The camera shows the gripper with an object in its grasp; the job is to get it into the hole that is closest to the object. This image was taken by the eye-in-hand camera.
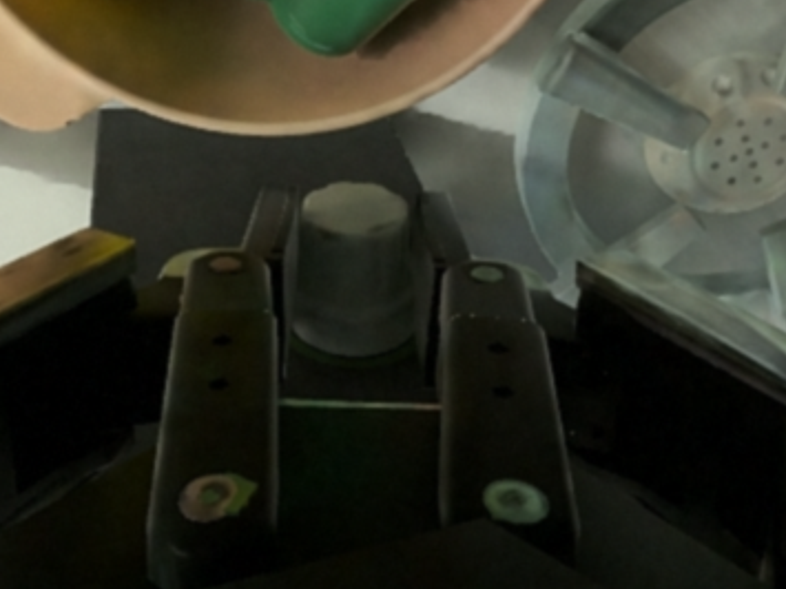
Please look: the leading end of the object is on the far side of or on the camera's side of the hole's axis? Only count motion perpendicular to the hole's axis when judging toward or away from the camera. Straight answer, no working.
Camera's side

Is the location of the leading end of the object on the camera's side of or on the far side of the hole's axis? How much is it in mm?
5 mm to the camera's side

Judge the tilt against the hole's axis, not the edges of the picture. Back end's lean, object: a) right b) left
b
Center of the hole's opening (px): [352, 309]
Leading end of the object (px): [353, 315]
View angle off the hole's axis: 51°
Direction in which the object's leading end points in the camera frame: [-0.02, 0.89, 0.46]
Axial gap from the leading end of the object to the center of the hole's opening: 2 mm
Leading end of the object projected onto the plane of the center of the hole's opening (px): [352, 325]
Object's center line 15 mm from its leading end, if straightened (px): [358, 250]
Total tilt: 3°
